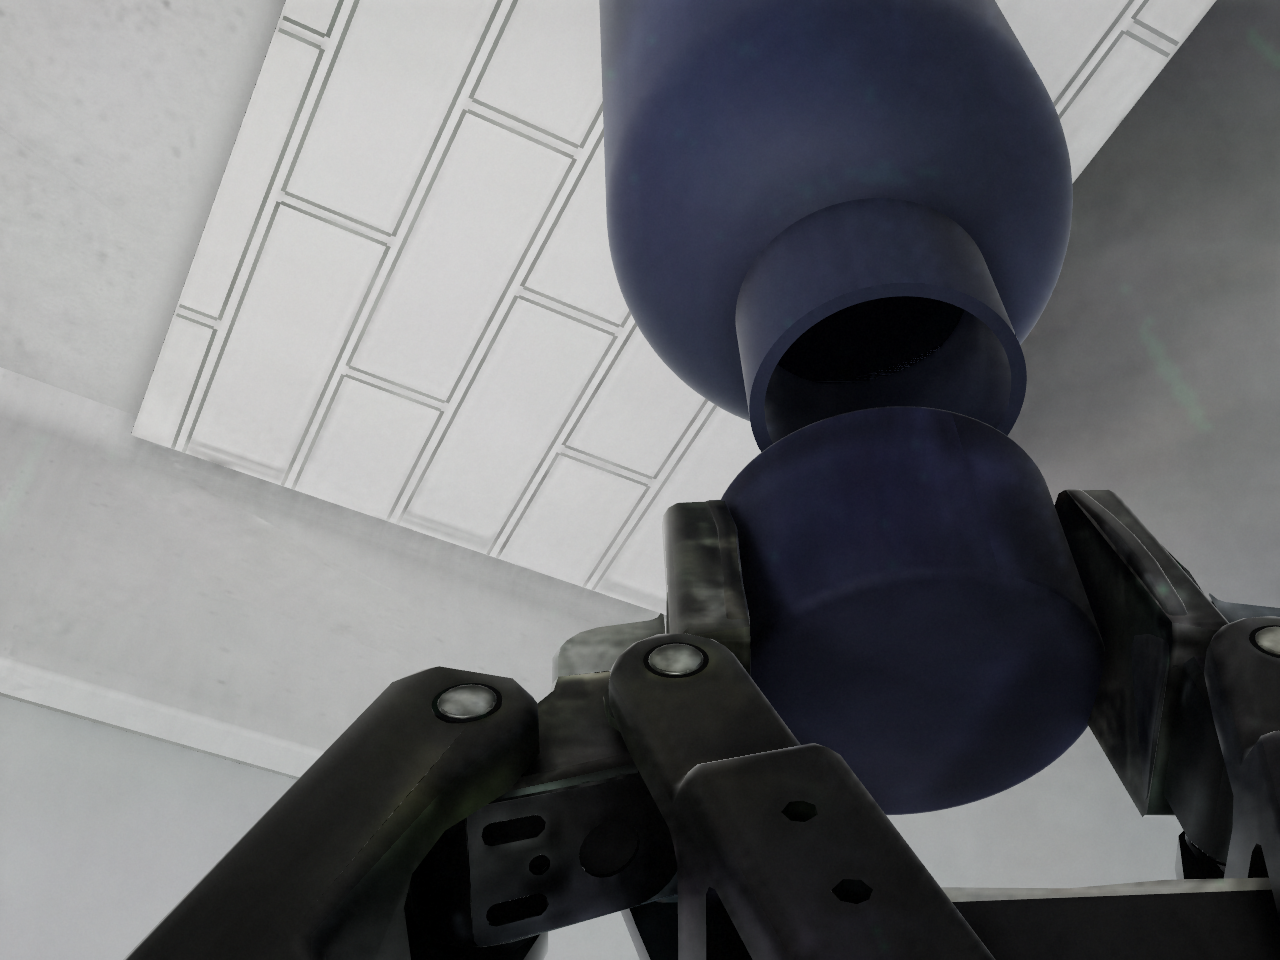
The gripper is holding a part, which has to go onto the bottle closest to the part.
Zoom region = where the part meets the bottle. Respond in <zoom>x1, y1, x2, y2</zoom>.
<zoom>650, 230, 1260, 840</zoom>
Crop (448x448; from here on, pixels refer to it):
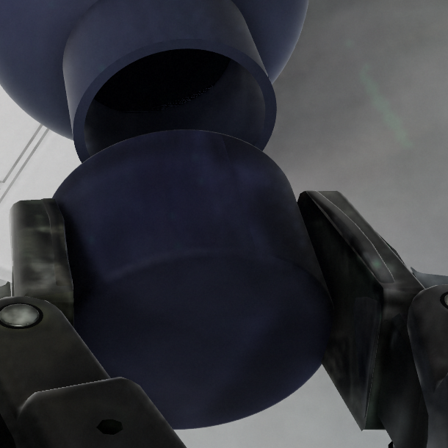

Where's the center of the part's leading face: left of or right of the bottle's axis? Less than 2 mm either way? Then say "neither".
Left

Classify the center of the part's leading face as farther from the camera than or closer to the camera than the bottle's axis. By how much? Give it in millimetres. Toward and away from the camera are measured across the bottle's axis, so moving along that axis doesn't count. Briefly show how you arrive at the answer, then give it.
Leading end at (166, 223), bottle at (174, 125)
Gap along the axis ≈ 18.9 mm
Pushed straight on, it lands at (150, 153)
Its miss has a component of 21.7 px farther from the camera
Scale that way ≈ 4.25 px/mm
Offset = 21.7 / 4.25 = 5.1 mm
So: Farther, 5.1 mm

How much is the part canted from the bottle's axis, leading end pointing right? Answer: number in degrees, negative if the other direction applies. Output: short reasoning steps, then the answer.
Leading end at (166, 223)
20 mm back along its center line: (186, 313)
If it were straight, that would be at (188, 311)
The difference has a component of 2.5 px left
At about 6.53 px/mm, that's 2.5 / 6.53 = 0.4 mm
Its rear end leans asin(0.4 / 20) = 1° that way, so its leading end points right
So: 1

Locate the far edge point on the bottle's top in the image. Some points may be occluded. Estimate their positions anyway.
(192, 197)

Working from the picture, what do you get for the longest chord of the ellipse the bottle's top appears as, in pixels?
207 px

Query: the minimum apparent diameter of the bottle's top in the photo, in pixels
158 px

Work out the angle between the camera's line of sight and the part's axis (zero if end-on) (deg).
45°

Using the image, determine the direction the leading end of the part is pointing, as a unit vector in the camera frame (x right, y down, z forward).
[-0.02, -0.67, 0.75]

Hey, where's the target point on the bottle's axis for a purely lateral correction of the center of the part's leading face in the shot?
(193, 194)
